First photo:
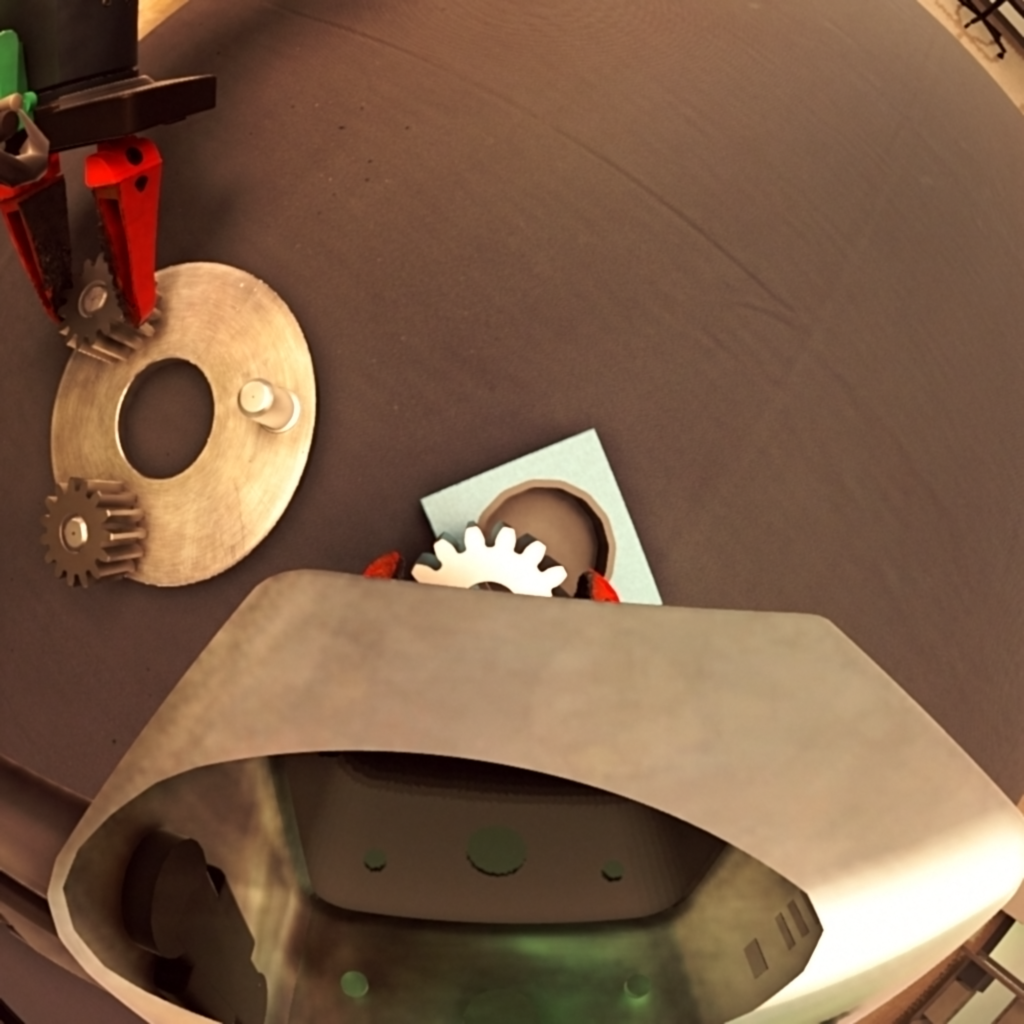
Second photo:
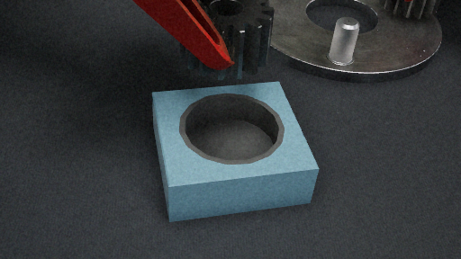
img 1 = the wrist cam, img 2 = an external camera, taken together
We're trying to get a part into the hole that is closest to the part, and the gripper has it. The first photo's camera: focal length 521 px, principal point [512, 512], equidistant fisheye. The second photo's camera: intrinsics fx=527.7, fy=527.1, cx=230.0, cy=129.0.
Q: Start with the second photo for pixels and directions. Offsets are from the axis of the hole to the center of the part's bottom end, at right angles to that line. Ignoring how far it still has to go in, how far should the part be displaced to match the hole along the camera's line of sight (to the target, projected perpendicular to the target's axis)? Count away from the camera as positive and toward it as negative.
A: -22.5 mm
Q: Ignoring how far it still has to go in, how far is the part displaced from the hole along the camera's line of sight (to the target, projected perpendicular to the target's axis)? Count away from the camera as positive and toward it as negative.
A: +22.5 mm
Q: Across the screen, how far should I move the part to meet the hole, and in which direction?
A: 6.1 mm to the right
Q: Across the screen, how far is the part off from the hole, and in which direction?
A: 6.1 mm to the left
